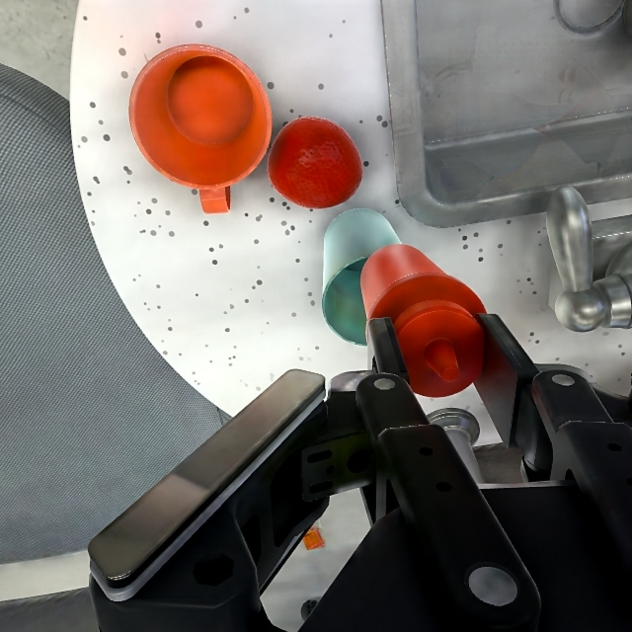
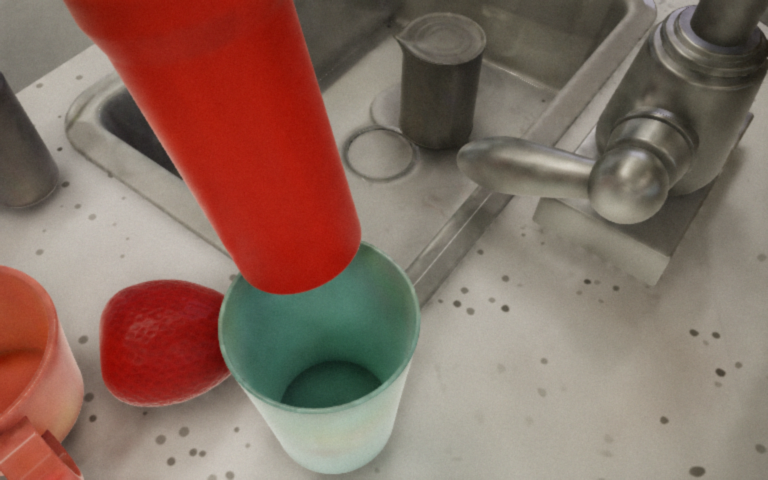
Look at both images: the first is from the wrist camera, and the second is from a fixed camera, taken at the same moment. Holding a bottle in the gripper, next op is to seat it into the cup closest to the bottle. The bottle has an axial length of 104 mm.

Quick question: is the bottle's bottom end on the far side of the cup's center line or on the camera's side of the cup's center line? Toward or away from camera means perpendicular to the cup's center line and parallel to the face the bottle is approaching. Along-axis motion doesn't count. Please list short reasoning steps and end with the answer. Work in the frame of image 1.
Image 1: leading end at (396, 279), cup at (375, 302)
Image 2: leading end at (301, 247), cup at (319, 315)
Let g be the gap along the axis, d the offset away from image 1's camera, and s the offset to the right in image 1
s ≈ 11.7 mm
In image 1 it looks -7.4 mm out along the axis: 0.53 g + 0.85 d - 0.04 s = -7.4
In image 2 it looks 17.0 mm out along the axis: 0.48 g - 0.54 d + 0.69 s = 17.0
Solving: g = 5.5 mm, d = -11.6 mm
Answer: camera's side
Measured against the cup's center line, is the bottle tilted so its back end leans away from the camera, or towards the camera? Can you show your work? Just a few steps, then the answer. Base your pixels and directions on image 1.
Leading end at (396, 279)
50 mm back along its center line: (415, 313)
If it were straight, that would be at (420, 346)
The difference has a component of 30.6 px towards the camera
At about 2.33 px/mm, that's 30.6 / 2.33 = 13.1 mm
Its back end leans asin(13.1 / 50) = 15° that way, so its leading end points away from the camera
Answer: towards
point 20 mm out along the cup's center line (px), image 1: (382, 327)
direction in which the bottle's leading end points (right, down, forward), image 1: [0.00, -0.29, 0.96]
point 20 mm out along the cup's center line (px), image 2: (312, 270)
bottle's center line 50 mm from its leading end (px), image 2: (222, 72)
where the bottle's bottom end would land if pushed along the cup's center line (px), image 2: (303, 260)
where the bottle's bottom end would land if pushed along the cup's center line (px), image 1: (394, 273)
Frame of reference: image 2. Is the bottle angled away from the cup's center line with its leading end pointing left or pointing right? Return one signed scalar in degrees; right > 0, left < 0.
11
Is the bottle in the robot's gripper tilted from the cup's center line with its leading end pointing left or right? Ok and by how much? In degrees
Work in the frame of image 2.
right, 11 degrees
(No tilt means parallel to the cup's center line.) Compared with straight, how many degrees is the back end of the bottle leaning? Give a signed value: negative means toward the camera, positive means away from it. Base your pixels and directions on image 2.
+11°
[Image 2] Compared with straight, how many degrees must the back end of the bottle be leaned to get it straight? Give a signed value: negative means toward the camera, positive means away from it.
-11°
